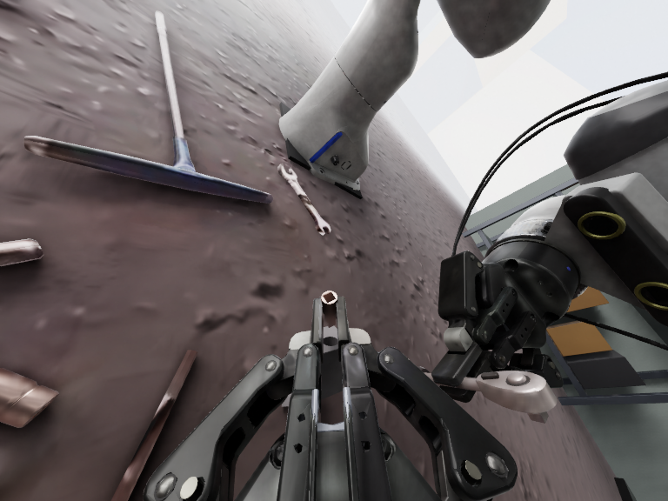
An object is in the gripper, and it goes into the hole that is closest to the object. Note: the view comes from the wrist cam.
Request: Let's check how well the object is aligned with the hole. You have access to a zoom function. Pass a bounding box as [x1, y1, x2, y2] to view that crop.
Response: [270, 260, 380, 370]
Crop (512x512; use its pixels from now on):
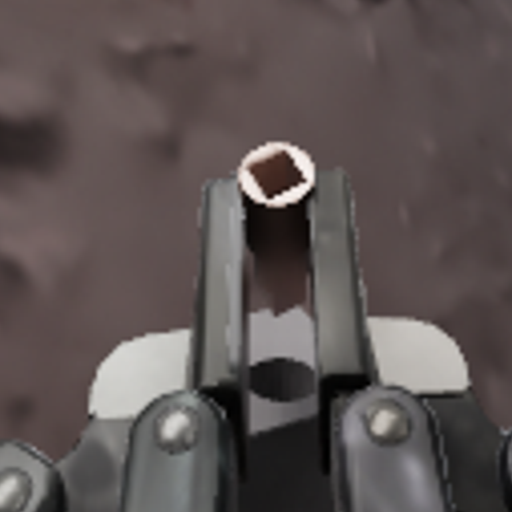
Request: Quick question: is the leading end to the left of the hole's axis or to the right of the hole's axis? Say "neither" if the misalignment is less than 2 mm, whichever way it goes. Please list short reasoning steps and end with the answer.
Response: Leading end at (282, 296), hole at (281, 379)
Gap along the axis ≈ 14.9 mm
Pushed straight in, it lands at (279, 376)
Its miss has a component of 2.8 px left
Scale that way ≈ 5.76 px/mm
Offset = 2.8 / 5.76 = 0.5 mm
Final answer: neither
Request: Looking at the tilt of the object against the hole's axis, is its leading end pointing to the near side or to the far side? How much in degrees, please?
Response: Far side, 32 degrees
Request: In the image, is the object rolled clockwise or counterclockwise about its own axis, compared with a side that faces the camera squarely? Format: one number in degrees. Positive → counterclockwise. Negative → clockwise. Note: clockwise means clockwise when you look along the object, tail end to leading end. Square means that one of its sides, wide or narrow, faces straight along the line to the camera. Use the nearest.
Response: 25
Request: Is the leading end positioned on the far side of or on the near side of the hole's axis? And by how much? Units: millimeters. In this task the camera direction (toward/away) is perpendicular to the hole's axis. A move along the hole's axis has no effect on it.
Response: Far side, 0.6 mm
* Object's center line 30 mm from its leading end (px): (277, 189)
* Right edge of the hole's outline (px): (320, 380)
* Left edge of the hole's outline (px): (243, 377)
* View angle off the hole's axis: 58 degrees
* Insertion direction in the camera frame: [-0.04, 0.99, 0.15]
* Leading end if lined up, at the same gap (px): (285, 298)
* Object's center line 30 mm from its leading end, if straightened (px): (289, 126)
